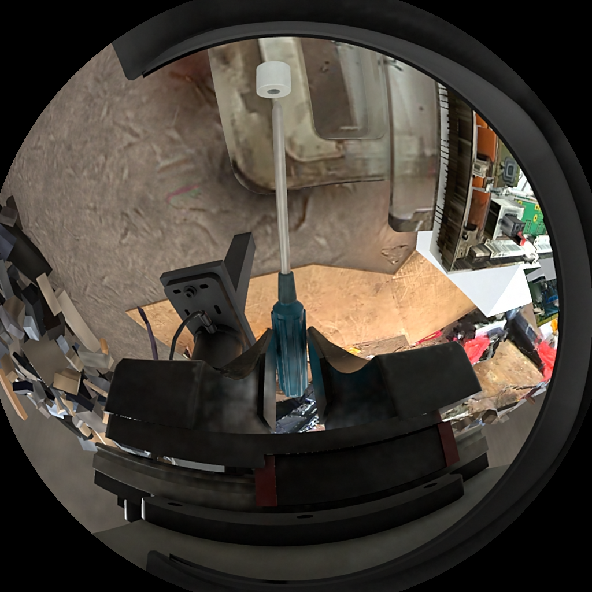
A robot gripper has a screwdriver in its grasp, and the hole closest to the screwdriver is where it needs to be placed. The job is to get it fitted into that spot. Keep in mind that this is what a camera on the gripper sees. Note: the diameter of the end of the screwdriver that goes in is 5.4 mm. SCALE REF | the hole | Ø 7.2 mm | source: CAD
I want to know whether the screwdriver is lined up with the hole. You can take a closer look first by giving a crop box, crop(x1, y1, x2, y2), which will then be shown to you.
crop(230, 70, 340, 180)
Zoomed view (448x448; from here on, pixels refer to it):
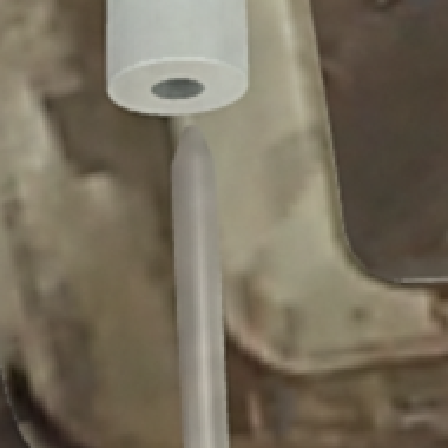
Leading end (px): (192, 125)
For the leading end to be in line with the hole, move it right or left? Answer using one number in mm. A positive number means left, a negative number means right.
2
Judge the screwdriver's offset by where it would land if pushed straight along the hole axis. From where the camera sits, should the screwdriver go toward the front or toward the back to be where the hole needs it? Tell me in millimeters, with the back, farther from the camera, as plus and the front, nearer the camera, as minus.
+9 mm
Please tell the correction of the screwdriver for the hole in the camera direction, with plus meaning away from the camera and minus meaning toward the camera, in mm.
+9 mm
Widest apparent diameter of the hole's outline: 55 px
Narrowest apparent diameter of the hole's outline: 21 px
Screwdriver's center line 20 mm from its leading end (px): (197, 263)
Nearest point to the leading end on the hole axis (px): (179, 149)
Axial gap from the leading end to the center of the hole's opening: 10 mm
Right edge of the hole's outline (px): (205, 88)
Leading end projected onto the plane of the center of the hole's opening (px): (190, 61)
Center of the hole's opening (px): (177, 89)
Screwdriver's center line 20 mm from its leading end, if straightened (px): (195, 263)
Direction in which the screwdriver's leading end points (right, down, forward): [-0.04, -0.89, -0.46]
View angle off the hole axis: 63 deg
